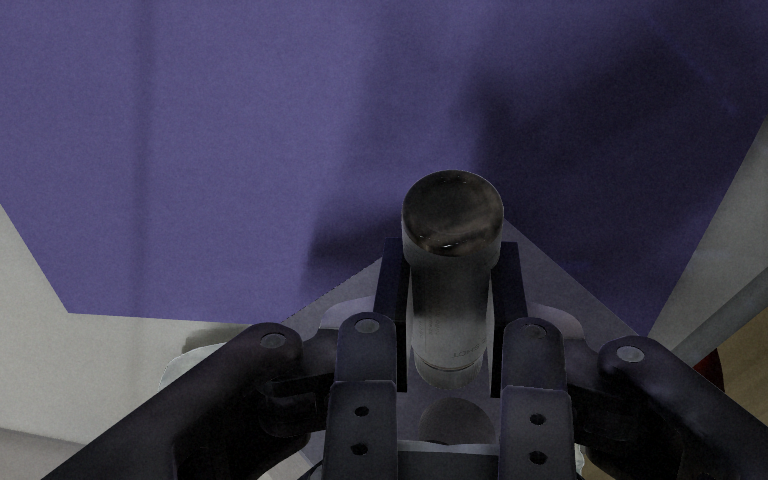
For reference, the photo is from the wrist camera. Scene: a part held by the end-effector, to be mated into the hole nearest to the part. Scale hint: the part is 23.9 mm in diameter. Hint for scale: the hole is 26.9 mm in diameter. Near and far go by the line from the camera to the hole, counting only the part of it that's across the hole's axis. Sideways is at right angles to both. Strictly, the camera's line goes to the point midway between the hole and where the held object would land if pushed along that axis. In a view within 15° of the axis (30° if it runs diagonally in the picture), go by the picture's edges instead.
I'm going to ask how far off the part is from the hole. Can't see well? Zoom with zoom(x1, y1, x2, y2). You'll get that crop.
zoom(250, 80, 650, 480)
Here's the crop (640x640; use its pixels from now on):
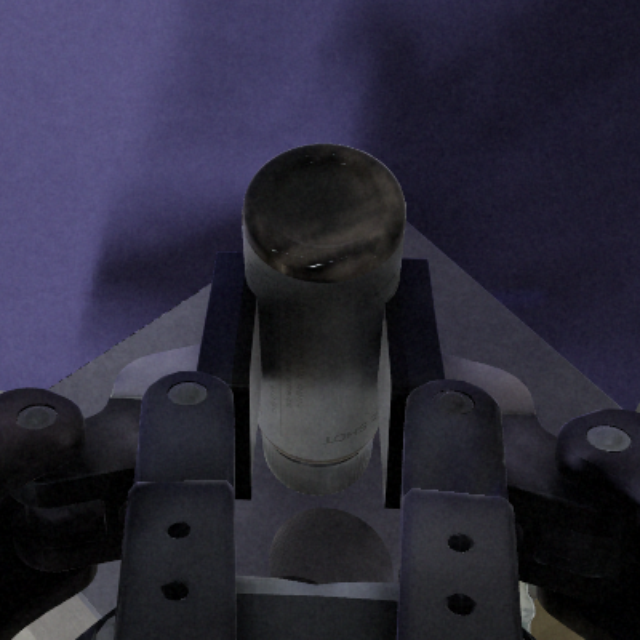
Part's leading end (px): (317,447)
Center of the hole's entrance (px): (331,566)
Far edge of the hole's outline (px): (355,515)
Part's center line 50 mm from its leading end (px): (320,306)
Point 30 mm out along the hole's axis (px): (367,501)
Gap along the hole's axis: 31.4 mm
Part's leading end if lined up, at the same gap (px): (369,498)
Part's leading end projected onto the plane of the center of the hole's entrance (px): (285,519)
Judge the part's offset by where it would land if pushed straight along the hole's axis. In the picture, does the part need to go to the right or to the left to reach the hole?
It needs to go to the right.
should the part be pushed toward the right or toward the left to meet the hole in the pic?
toward the right
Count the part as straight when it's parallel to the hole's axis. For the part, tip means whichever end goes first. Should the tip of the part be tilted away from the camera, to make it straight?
No
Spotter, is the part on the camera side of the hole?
No
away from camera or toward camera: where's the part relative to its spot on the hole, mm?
away from camera, 4.6 mm
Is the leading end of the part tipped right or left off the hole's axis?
Right
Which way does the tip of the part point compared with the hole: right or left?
Right
